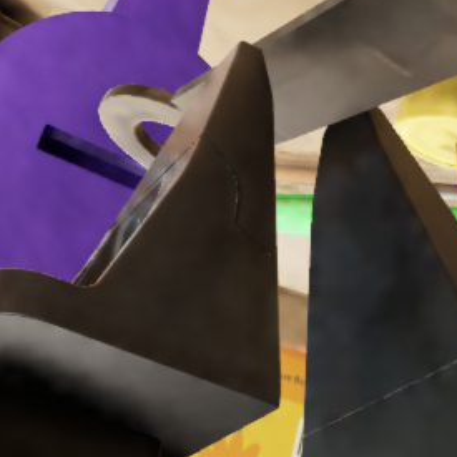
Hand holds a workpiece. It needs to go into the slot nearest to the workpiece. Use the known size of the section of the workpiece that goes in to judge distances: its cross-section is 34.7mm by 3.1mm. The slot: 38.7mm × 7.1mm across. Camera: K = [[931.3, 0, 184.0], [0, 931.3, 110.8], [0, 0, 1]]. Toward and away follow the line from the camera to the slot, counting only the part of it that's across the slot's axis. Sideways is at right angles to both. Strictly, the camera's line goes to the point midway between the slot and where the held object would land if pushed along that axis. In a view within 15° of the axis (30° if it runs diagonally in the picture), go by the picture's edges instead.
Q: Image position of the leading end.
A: [148, 161]
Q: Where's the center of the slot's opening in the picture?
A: [108, 164]
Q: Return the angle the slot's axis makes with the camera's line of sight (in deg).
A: 20°
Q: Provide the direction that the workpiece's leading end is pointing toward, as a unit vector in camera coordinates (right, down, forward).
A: [-0.41, 0.22, 0.89]
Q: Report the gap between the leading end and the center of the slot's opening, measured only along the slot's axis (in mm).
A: 31.2 mm
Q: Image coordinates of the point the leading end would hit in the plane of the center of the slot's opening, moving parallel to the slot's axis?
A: [107, 181]
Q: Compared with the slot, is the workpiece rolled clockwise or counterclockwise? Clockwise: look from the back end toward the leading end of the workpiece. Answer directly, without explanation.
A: clockwise
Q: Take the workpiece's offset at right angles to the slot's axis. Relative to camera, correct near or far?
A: Far
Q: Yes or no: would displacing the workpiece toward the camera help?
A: No
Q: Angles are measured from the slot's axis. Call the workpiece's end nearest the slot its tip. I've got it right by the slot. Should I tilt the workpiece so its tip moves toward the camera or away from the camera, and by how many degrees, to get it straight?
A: Tip away from the camera, 2°
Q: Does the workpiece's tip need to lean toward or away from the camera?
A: It needs to lean away from the camera.
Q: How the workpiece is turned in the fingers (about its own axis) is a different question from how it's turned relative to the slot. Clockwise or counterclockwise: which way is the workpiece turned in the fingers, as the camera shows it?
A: clockwise
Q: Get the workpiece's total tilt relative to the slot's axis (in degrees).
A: 2°
